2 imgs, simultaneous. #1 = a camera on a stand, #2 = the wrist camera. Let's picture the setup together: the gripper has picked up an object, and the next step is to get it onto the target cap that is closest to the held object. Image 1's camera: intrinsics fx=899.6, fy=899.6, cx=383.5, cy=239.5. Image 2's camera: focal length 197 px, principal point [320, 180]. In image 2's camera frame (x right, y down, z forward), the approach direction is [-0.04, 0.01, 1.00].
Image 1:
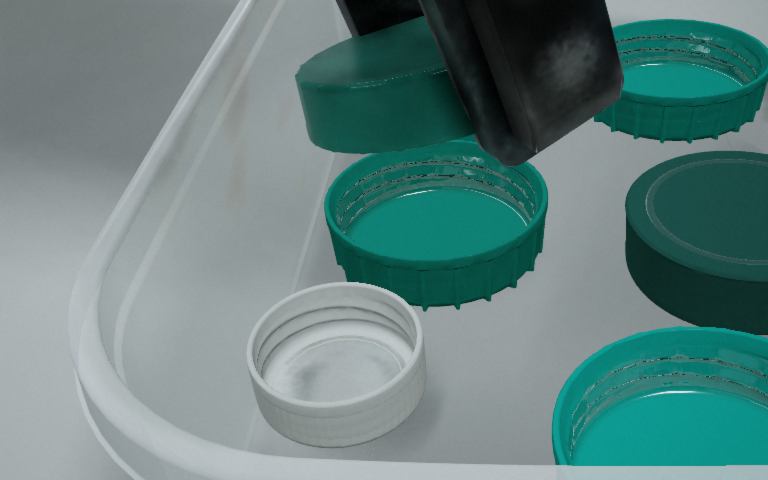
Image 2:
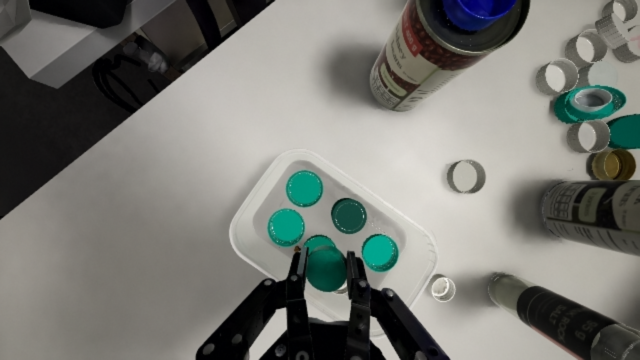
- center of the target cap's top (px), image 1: [434, 193]
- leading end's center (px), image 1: [433, 103]
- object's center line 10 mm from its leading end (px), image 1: [419, 43]
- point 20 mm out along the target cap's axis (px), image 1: [427, 95]
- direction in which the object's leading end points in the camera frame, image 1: [0.23, 0.88, 0.40]
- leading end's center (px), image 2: [327, 266]
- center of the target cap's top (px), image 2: [319, 254]
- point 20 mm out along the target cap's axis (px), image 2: [319, 262]
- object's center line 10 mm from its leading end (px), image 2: [325, 270]
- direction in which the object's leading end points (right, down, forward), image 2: [0.21, -0.03, 0.98]
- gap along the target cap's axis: 2.2 cm
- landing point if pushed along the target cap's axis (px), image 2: [325, 257]
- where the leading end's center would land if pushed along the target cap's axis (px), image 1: [440, 216]

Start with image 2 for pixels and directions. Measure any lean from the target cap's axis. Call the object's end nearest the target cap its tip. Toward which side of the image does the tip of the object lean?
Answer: Right

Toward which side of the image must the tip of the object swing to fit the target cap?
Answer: Left

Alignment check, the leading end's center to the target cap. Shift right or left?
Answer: left

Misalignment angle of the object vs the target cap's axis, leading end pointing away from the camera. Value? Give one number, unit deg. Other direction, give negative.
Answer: 0

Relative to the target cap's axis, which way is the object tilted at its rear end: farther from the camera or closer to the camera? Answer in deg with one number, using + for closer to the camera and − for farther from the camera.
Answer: 0

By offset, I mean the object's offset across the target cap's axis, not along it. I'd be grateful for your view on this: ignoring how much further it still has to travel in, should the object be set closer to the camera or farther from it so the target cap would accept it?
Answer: closer

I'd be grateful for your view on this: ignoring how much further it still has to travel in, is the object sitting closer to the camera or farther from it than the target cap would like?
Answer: farther
